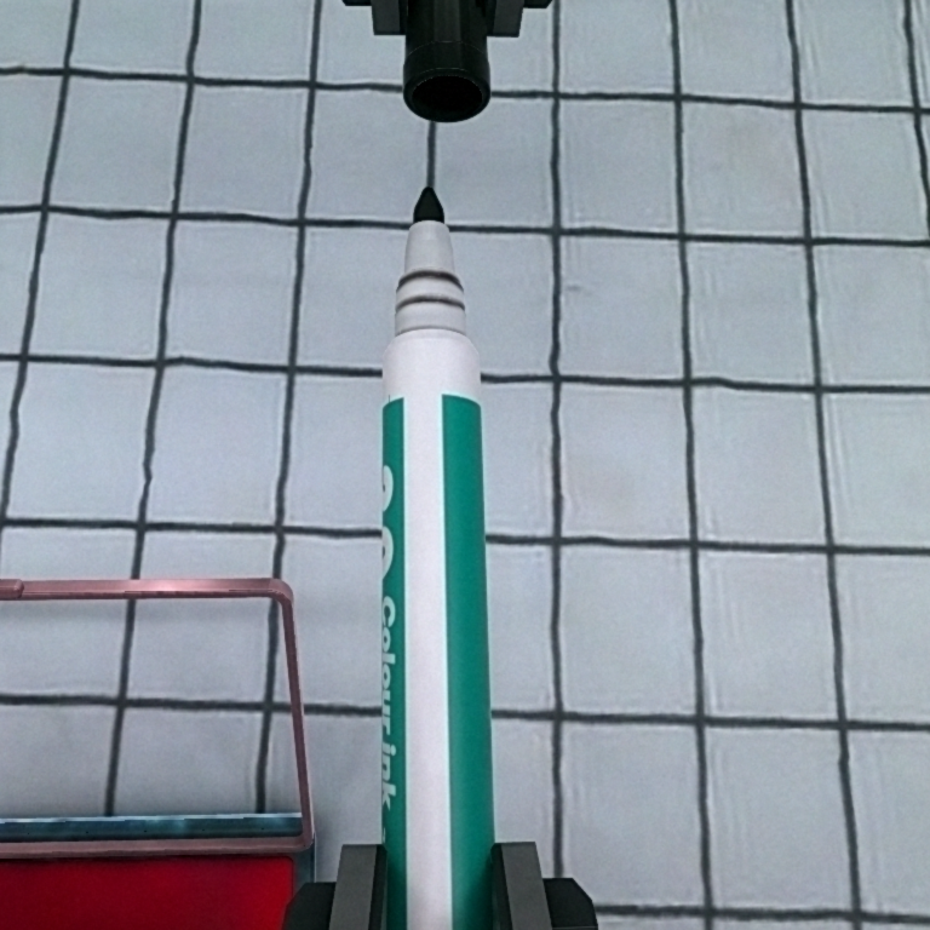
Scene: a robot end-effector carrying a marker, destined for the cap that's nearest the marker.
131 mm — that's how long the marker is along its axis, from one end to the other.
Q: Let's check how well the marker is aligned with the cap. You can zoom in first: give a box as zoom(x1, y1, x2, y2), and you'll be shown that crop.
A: zoom(160, 0, 550, 390)
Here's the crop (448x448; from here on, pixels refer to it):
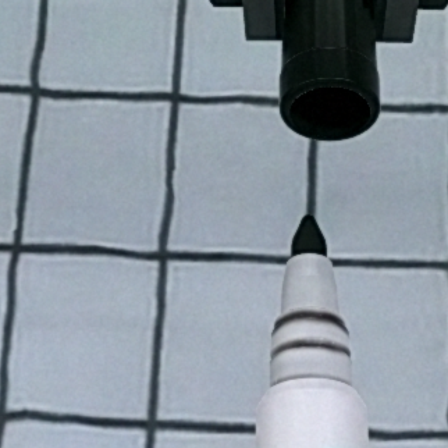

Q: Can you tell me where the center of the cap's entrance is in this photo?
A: (330, 113)

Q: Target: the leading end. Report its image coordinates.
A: (308, 216)

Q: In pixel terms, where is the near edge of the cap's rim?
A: (330, 87)

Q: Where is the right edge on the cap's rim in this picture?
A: (370, 112)

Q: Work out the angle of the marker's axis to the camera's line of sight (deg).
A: 59°

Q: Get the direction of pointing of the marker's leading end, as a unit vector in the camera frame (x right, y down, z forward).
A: [-0.02, -0.96, 0.28]

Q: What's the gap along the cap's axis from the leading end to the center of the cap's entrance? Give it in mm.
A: 20.9 mm

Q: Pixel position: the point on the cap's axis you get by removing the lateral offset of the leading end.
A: (331, 229)

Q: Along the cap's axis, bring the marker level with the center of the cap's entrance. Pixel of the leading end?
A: (307, 98)

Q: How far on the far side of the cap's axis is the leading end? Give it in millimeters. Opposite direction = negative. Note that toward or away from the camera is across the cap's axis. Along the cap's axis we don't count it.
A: -3.7

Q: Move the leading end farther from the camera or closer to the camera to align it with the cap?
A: farther
